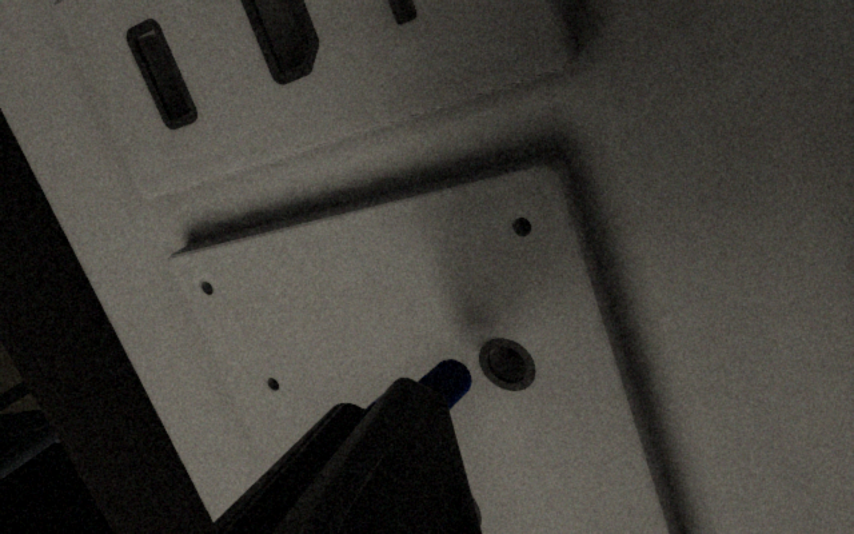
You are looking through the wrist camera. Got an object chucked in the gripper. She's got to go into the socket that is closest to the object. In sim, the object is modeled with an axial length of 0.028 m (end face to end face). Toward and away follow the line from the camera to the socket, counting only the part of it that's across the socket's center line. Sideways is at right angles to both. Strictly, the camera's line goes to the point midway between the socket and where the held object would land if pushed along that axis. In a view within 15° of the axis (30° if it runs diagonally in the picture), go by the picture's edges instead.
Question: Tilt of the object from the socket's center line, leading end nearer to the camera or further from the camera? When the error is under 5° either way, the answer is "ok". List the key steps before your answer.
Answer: Leading end at (453, 377)
10 mm back along its center line: (433, 395)
If it were straight, that would be at (431, 404)
The difference has a component of 7.5 px nearer to the camera
At about 3.7 px/mm, that's 7.5 / 3.7 = 2.0 mm
Its back end leans asin(2.0 / 10) = 12° that way, so its leading end points further from the camera
Answer: further

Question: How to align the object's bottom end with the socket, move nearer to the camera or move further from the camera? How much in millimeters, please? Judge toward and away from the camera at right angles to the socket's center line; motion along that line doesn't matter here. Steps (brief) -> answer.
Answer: Leading end at (453, 377), socket at (506, 365)
Gap along the axis ≈ 9.0 mm
Pushed straight in, it lands at (471, 355)
Its miss has a component of 14.3 px further from the camera
Scale that way ≈ 3.63 px/mm
Offset = 14.3 / 3.63 = 3.9 mm
Answer: 3.9 mm nearer

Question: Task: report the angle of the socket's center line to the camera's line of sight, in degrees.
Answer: 39

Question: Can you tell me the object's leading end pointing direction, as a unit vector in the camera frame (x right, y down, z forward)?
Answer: [0.41, -0.22, 0.89]

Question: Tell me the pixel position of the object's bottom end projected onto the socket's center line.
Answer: (490, 387)
